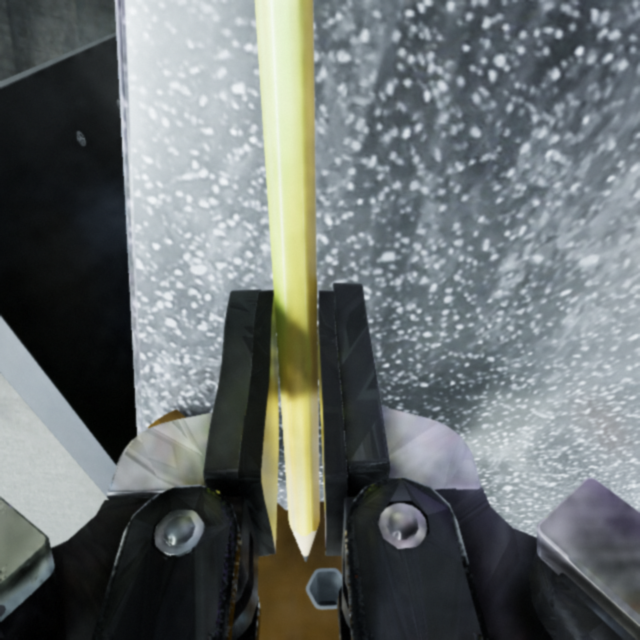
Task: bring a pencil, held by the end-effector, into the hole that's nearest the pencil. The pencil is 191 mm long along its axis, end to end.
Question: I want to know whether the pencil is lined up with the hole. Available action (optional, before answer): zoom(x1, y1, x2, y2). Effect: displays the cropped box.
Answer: zoom(220, 420, 400, 600)
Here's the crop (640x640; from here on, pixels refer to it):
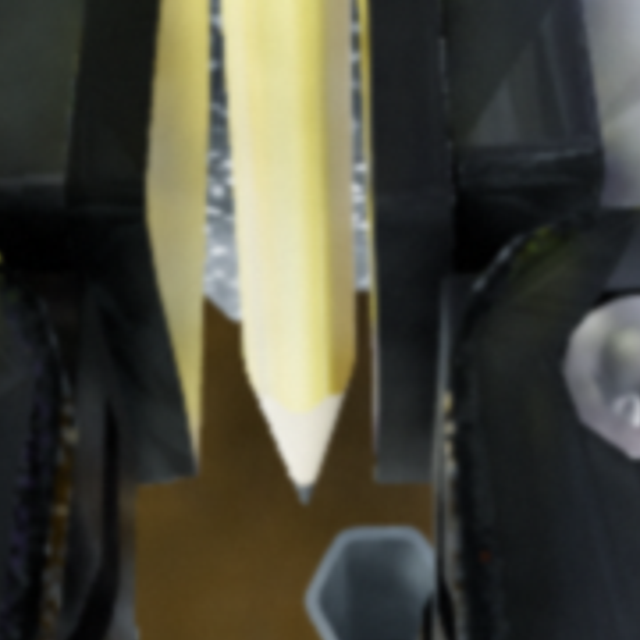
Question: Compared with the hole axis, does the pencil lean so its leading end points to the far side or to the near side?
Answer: near side
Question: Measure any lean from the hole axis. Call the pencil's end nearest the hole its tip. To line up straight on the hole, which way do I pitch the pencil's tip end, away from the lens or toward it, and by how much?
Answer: Away from the lens, 6°
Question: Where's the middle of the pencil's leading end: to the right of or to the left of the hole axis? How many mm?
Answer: 5.1 mm left
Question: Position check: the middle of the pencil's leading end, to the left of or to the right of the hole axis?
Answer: left
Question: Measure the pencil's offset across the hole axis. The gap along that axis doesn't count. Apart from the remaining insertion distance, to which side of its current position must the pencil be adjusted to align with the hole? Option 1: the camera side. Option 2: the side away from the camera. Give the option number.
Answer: 1
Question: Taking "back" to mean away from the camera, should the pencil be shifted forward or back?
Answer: forward
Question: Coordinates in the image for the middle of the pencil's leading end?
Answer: (305, 500)
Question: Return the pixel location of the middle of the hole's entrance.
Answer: (381, 597)
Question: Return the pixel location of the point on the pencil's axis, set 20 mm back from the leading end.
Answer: (298, 321)
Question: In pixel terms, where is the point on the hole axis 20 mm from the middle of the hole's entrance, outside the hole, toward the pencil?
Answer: (378, 458)
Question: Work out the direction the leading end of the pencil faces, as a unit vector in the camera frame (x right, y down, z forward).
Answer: [0.01, 0.85, 0.52]
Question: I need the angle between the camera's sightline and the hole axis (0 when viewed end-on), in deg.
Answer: 23
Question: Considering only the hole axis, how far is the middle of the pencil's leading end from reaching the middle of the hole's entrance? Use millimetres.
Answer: 5.9 mm
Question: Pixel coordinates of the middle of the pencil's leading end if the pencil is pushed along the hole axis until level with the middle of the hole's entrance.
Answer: (308, 539)
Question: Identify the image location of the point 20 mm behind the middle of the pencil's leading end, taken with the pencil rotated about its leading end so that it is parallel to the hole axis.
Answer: (295, 351)
